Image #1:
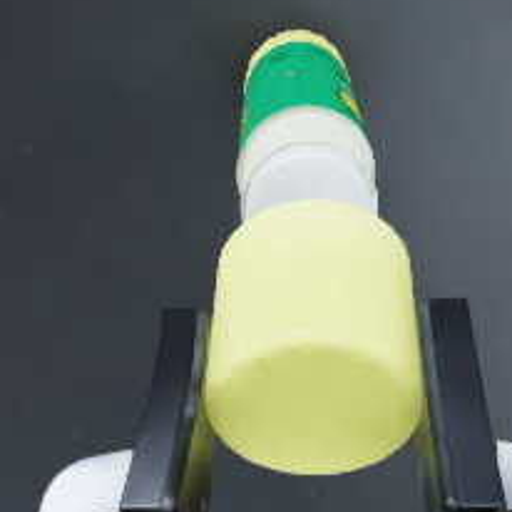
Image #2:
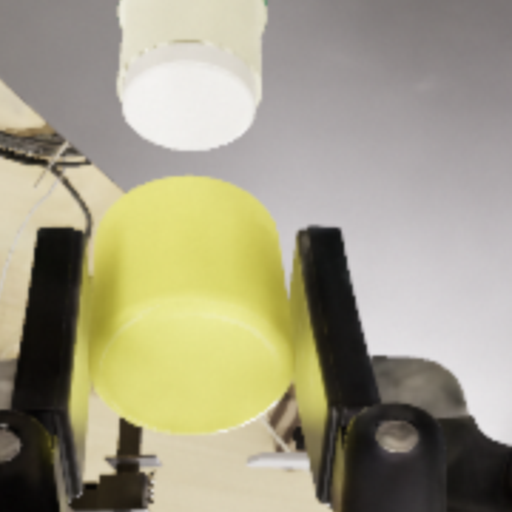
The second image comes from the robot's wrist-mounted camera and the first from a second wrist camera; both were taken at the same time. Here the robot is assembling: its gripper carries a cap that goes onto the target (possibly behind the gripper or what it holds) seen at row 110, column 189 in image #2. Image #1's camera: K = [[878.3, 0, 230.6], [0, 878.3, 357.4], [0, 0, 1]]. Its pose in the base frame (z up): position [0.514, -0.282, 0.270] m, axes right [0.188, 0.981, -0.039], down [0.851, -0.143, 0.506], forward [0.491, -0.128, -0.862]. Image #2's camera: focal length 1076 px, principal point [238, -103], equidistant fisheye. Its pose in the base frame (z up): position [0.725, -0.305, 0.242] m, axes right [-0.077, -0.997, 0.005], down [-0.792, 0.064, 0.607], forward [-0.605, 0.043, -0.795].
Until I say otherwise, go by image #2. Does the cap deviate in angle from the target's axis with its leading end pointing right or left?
Left

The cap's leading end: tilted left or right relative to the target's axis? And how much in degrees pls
Left, 2.5 degrees

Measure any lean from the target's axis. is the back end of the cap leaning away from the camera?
no

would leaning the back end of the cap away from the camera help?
yes

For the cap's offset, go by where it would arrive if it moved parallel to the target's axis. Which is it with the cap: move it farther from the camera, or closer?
Move it closer to the camera, 1.5 mm.

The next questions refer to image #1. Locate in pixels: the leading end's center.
[313, 276]

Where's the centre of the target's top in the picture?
[309, 217]

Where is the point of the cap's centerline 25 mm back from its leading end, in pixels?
[312, 392]

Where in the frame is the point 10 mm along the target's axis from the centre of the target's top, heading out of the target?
[311, 237]

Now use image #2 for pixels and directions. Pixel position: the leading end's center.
[187, 249]

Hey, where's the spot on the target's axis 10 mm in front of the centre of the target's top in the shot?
[187, 151]

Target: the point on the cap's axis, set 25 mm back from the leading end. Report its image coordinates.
[191, 354]

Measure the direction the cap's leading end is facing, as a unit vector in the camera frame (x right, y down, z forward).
[-0.06, -0.36, 0.93]

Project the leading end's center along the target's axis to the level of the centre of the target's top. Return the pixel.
[191, 115]

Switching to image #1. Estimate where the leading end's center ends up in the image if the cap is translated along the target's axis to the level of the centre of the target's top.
[306, 209]
